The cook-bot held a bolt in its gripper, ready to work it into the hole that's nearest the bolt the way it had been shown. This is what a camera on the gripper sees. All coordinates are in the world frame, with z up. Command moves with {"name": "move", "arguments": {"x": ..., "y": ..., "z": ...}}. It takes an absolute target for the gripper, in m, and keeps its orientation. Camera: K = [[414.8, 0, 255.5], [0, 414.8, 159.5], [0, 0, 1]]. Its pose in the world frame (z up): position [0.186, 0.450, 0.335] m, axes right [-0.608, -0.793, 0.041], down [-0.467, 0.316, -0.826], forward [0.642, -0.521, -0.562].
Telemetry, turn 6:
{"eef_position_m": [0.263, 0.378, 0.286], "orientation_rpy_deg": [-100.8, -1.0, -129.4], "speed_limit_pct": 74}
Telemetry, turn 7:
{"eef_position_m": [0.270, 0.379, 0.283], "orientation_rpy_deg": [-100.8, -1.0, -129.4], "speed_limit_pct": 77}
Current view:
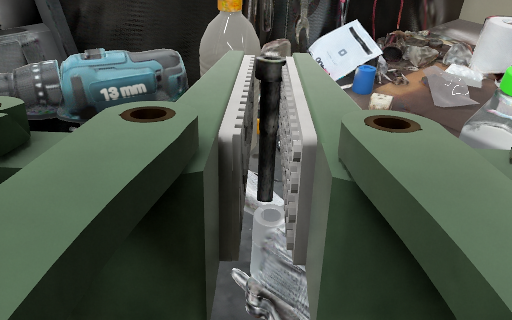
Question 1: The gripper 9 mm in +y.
{"name": "move", "arguments": {"x": 0.270, "y": 0.388, "z": 0.283}}
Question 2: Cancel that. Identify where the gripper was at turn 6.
[0.263, 0.378, 0.286]
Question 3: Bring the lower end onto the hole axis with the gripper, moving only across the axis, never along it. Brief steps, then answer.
Now at [0.270, 0.379, 0.283]
Move by [-0.004, 0.000, 0.000]
x: 0.270 - 0.004 = 0.266
y: 0.379 + 0.000 = 0.379
z: 0.283 + 0.000 = 0.283
So: {"name": "move", "arguments": {"x": 0.266, "y": 0.379, "z": 0.283}}
